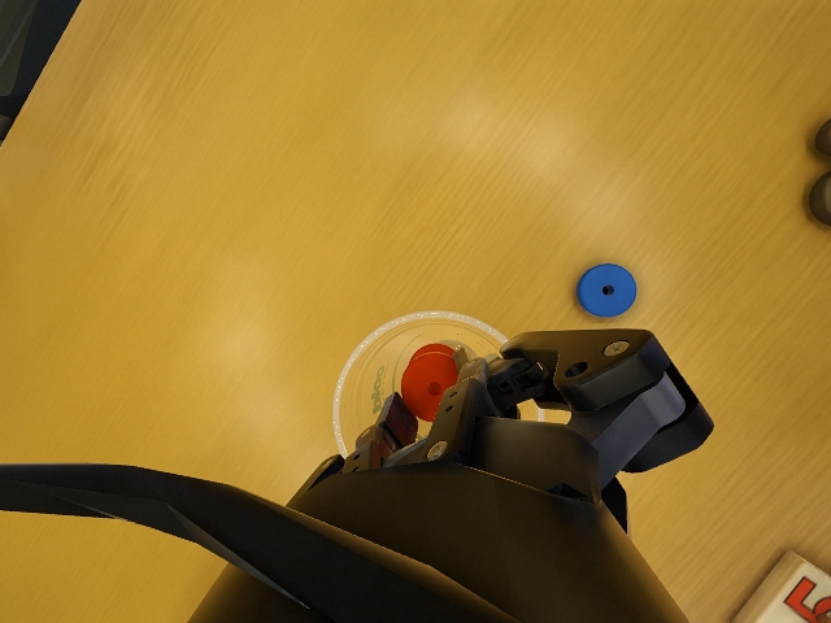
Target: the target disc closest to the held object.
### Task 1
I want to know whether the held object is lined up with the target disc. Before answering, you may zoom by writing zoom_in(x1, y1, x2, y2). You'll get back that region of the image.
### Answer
zoom_in(360, 310, 490, 440)
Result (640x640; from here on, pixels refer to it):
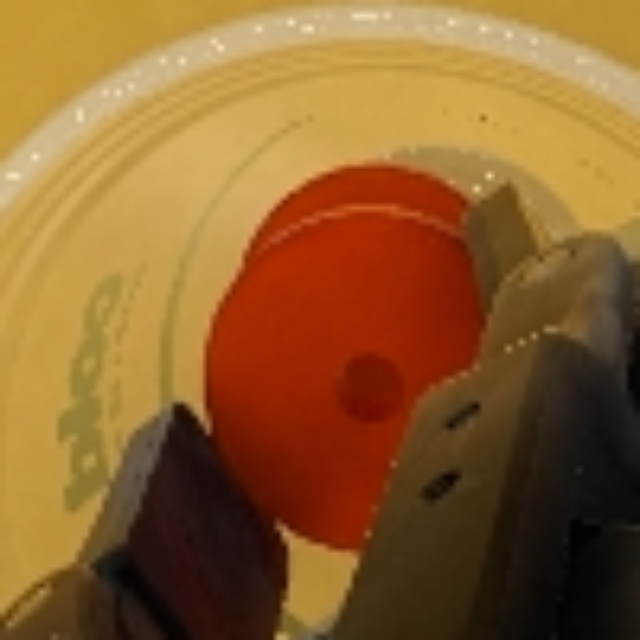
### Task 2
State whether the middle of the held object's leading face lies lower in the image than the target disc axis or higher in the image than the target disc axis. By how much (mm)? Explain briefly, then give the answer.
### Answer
Leading end at (376, 368), target disc at (374, 309)
Gap along the axis ≈ 28.4 mm
Pushed straight on, it lands at (396, 320)
Its miss has a component of 11.0 px down in the image
Scale that way ≈ 7.51 px/mm
Offset = 11.0 / 7.51 = 1.5 mm
Answer: Lower, 1.5 mm
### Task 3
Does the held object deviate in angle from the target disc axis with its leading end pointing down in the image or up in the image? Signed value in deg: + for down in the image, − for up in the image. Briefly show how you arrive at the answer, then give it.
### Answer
Leading end at (376, 368)
10 mm back along its center line: (369, 389)
If it were straight, that would be at (368, 388)
The difference has a component of 1.5 px down in the image
At about 9.19 px/mm, that's 1.5 / 9.19 = 0.2 mm
Its back end leans asin(0.2 / 10) = 1° that way, so its leading end points up in the image
Answer: -1
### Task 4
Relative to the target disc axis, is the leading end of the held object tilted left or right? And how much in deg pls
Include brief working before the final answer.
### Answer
Leading end at (376, 368)
10 mm back along its center line: (369, 389)
If it were straight, that would be at (368, 388)
The difference has a component of 0.5 px right
At about 9.15 px/mm, that's 0.5 / 9.15 = 0.1 mm
Its back end leans asin(0.1 / 10) = 1° that way, so its leading end points left
Answer: Left, 1°
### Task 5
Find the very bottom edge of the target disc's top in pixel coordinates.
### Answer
(374, 450)
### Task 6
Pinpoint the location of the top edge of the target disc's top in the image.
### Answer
(374, 167)
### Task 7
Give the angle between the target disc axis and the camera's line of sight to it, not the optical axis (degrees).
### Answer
12°
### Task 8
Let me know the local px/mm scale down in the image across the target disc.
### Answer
7.5
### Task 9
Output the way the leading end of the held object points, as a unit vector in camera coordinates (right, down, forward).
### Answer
[0.15, -0.01, 0.99]
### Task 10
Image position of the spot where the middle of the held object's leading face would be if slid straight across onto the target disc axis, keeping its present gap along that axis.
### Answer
(351, 354)
